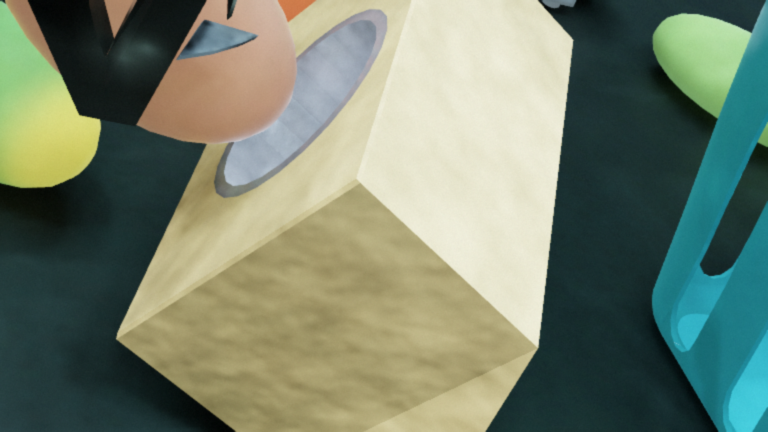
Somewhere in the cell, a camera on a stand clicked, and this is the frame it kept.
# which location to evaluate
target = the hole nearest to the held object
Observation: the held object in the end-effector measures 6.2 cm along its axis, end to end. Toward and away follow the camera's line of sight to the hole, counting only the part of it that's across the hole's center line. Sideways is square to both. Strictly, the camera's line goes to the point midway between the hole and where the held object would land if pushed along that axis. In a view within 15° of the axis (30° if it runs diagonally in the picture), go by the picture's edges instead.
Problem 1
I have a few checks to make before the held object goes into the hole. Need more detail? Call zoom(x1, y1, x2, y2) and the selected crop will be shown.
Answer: zoom(80, 0, 510, 430)
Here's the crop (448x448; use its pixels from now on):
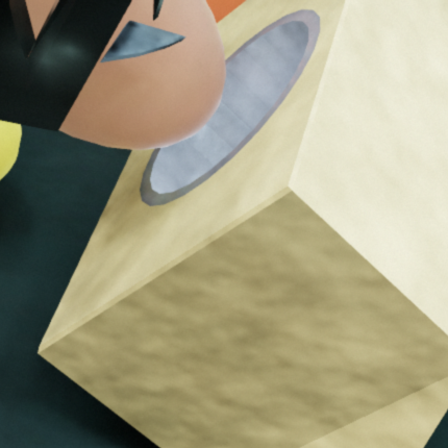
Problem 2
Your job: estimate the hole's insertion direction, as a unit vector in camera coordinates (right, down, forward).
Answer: [0.68, 0.63, 0.38]
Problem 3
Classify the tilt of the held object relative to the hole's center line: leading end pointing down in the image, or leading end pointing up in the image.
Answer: up
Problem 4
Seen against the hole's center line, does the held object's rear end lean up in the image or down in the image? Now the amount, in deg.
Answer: 4° down
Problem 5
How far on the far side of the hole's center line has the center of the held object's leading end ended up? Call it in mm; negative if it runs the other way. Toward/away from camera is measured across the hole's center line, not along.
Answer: -6.8
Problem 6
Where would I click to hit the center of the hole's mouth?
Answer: (227,105)
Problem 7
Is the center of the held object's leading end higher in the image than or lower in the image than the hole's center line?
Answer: lower
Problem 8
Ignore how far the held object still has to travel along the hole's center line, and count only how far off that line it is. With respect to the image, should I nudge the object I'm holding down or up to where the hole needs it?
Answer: up
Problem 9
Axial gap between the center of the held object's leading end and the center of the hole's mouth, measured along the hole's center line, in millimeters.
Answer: 2.8 mm
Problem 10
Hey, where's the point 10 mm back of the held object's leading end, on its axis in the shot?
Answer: (166,84)
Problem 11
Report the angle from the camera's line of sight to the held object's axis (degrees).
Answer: 77
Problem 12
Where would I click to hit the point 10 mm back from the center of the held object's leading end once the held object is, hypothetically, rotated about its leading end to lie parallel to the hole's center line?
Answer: (168,82)
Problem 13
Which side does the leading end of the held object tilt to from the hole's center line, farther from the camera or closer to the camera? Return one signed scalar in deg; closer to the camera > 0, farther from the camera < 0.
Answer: +2
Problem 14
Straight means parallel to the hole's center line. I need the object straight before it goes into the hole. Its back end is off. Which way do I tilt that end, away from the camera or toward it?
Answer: Toward the camera.
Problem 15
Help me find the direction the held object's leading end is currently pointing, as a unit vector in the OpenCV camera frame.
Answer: [0.73, 0.59, 0.34]
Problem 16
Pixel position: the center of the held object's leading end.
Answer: (208,119)
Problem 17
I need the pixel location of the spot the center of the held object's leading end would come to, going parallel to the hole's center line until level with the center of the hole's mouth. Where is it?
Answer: (219,129)
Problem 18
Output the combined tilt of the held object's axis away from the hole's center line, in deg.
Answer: 5
